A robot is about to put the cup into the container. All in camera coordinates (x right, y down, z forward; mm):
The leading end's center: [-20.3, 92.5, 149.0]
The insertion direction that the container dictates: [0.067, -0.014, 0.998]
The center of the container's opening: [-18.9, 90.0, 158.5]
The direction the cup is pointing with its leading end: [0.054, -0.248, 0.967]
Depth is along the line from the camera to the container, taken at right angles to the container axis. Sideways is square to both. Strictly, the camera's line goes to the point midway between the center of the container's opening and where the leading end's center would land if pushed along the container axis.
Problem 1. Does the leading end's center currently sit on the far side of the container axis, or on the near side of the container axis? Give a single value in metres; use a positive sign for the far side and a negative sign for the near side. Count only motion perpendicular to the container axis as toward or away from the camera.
0.0025
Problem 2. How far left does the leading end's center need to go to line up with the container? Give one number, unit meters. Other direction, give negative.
0.0000
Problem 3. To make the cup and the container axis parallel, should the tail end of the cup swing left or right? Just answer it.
left
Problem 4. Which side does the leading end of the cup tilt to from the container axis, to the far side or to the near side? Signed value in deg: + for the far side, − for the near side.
-13
